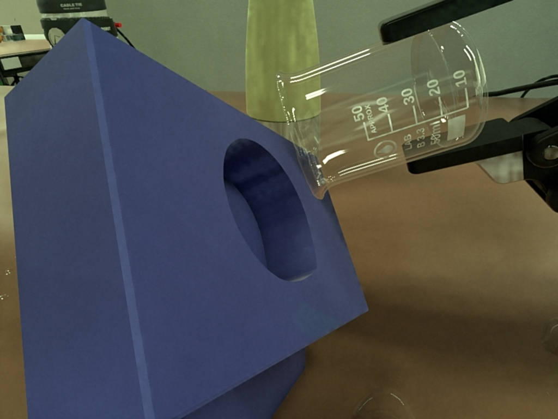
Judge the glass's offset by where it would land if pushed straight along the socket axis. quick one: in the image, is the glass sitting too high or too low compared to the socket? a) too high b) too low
a
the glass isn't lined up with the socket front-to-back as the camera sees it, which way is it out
back, away from the camera
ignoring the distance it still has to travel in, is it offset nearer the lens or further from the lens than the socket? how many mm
further from the lens, 26.4 mm
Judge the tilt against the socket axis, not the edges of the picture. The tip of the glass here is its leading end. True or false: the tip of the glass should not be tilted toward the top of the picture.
True
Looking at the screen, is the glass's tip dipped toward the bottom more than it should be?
No
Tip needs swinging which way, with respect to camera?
Away from the camera.
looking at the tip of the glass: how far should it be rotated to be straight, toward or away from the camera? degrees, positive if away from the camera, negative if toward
+13°
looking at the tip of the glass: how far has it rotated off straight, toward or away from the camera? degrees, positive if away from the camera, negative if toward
-13°
